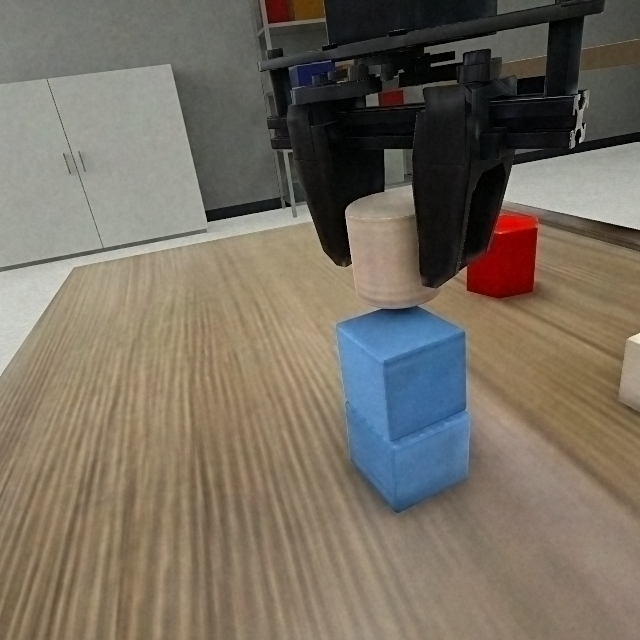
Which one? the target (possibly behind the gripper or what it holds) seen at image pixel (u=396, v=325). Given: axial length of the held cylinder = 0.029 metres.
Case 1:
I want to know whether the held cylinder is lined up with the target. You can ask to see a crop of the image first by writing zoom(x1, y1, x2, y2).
zoom(270, 210, 500, 440)
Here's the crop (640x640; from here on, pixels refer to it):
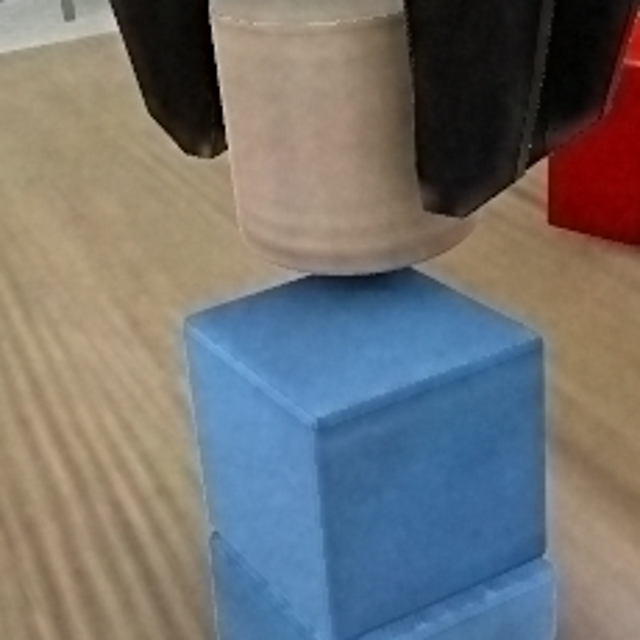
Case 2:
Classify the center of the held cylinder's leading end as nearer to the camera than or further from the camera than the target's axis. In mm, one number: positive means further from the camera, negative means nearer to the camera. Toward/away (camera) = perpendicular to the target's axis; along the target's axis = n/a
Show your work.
Bottom at (359, 219), target at (352, 322)
Gap along the axis ≈ 3.9 mm
Pushed straight on, it lands at (361, 249)
Its miss has a component of 71.5 px further from the camera
Scale that way ≈ 3.64 px/mm
Offset = 71.5 / 3.64 = 19.6 mm
So: 19.6
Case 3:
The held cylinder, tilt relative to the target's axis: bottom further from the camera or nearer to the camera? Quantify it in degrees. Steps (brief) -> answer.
If it were straight, the held cylinder would be seen about 68° from end-on
It's seen about 64° from end-on
Its back end leans 68 - 64 = 4° nearer to the camera, so its bottom points further from the camera
So: 4 degrees further
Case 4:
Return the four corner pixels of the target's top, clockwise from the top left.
(174, 314), (382, 246), (550, 330), (313, 418)
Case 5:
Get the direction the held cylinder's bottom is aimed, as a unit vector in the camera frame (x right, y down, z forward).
[0.16, 0.86, 0.48]
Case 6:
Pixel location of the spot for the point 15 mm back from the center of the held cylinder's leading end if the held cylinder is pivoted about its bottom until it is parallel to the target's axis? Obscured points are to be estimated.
(351, 99)
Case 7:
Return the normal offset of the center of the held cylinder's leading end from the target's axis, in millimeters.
19.7
